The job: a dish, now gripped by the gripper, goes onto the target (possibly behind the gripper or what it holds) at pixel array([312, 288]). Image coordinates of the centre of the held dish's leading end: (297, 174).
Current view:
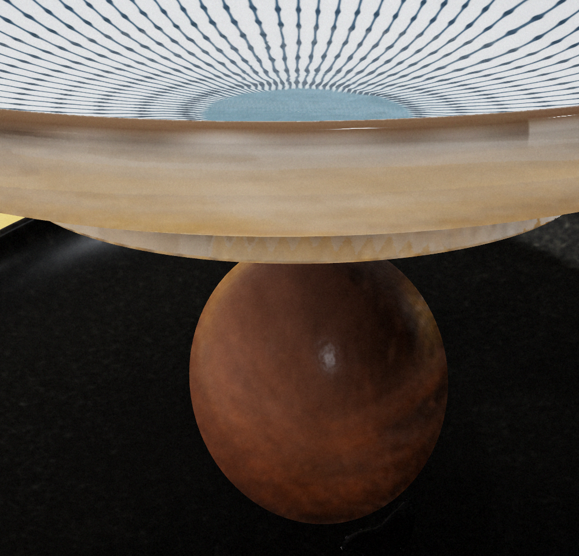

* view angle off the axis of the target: 53.7°
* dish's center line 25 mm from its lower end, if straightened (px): (290, 30)
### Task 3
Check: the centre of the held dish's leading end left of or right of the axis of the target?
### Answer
left
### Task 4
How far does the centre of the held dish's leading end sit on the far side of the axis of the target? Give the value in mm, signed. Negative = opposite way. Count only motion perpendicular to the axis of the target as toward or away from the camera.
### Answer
1.5
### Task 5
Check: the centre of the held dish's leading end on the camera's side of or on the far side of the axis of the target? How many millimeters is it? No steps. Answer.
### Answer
far side, 1.5 mm
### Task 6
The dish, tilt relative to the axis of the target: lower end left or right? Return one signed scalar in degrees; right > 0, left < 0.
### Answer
-3.9
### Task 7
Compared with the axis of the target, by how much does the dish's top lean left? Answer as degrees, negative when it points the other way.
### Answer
-3.9
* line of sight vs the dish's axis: 73.1°
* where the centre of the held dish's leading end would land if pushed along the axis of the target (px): (303, 283)
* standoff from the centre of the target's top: 20.6 mm
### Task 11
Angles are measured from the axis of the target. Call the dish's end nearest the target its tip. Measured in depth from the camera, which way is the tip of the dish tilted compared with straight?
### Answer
Toward the camera
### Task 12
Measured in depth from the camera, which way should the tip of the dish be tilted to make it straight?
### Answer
Away from the camera
